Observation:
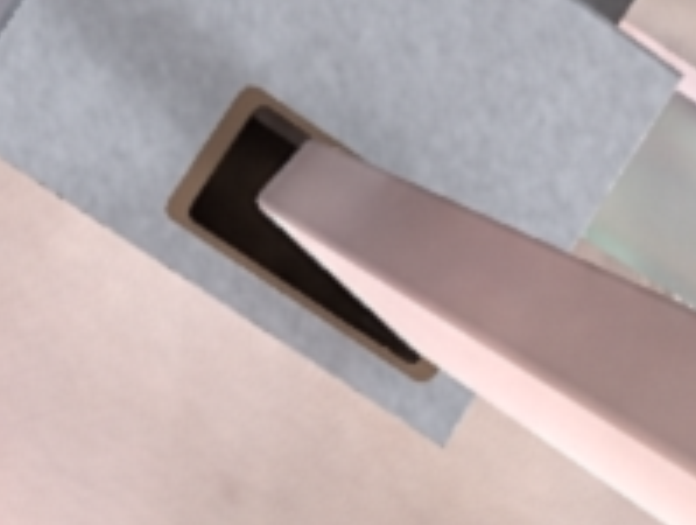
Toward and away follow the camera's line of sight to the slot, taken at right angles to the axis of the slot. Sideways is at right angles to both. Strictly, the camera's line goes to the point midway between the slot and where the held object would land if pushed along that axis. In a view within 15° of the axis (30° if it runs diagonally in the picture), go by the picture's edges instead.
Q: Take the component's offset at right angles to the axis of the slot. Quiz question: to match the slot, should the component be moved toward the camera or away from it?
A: Toward it

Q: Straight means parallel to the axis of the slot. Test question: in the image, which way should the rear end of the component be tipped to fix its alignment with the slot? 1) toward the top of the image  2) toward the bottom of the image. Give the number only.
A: 1

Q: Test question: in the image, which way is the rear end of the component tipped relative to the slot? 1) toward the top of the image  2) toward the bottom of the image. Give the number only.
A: 2

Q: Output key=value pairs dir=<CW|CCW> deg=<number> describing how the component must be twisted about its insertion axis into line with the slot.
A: dir=CCW deg=8.6
